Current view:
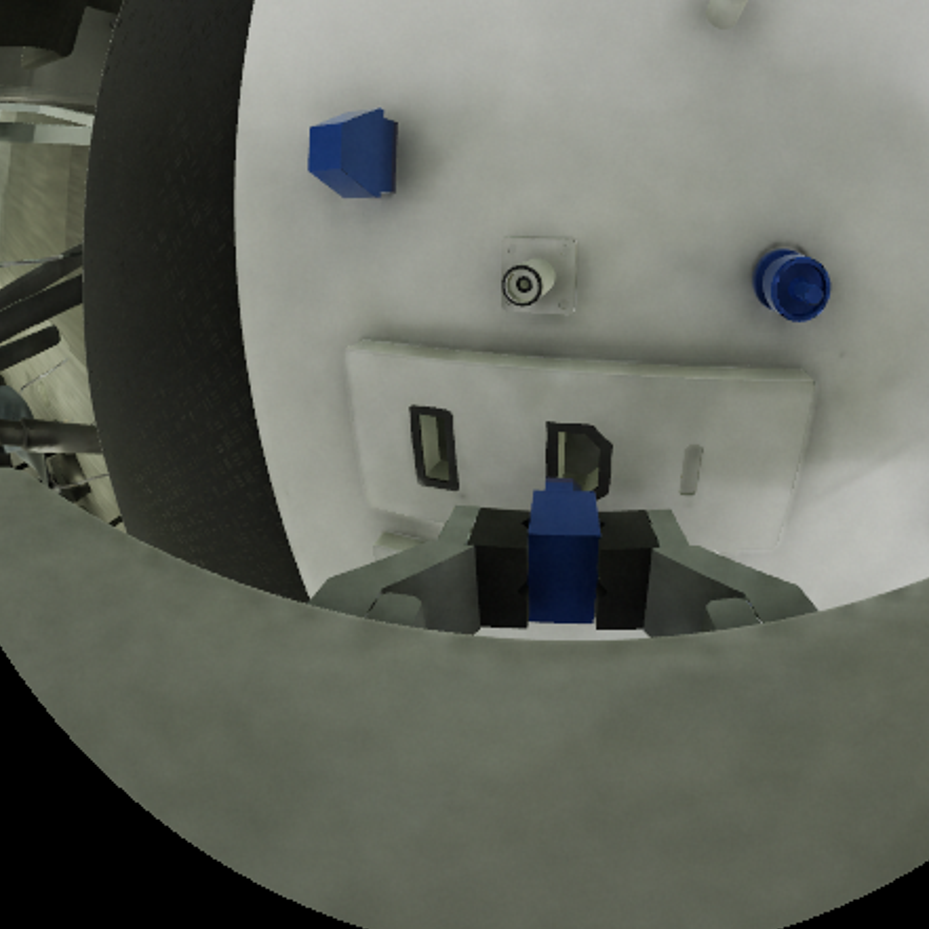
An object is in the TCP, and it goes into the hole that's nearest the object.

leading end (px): (562, 510)
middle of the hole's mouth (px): (578, 467)
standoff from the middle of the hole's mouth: 12.1 mm
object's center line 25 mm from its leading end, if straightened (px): (540, 587)
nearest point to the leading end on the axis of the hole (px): (570, 494)
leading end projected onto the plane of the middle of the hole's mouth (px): (570, 481)

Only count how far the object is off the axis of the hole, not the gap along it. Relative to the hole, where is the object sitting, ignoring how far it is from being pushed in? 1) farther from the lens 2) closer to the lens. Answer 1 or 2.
1

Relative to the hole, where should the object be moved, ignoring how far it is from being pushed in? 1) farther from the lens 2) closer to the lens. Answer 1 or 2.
2

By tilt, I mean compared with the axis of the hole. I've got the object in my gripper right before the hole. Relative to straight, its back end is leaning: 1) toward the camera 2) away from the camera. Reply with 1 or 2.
1

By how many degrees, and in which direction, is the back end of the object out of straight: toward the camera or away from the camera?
7°, toward the camera
